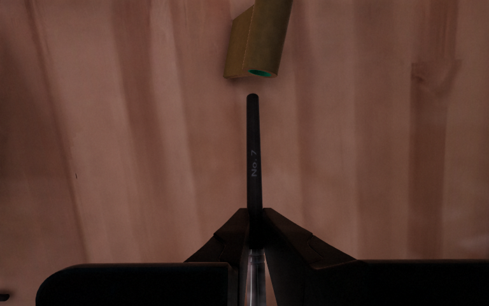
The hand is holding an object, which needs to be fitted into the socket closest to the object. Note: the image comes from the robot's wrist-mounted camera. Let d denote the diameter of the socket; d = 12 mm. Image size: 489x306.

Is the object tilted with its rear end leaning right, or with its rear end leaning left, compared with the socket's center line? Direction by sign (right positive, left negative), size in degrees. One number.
+10.9
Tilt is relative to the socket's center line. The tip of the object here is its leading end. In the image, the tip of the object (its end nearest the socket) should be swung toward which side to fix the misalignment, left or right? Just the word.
right
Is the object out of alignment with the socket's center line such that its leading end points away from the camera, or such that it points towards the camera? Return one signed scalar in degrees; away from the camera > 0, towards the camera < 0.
+26.5
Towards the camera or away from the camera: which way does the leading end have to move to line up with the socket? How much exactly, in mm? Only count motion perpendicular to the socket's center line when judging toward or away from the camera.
Hard to tell from this view: somewhere between 6.0 mm towards and 5.0 mm away. A closer look or another angle would help.
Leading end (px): [252, 94]
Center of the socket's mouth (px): [259, 73]
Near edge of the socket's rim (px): [260, 70]
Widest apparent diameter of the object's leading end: 12 px
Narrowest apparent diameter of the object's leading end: 7 px
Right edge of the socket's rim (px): [270, 75]
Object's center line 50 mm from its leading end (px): [254, 181]
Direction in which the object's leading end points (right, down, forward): [-0.01, -0.95, 0.30]
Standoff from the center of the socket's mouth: 12.3 mm
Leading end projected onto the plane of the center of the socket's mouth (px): [256, 72]
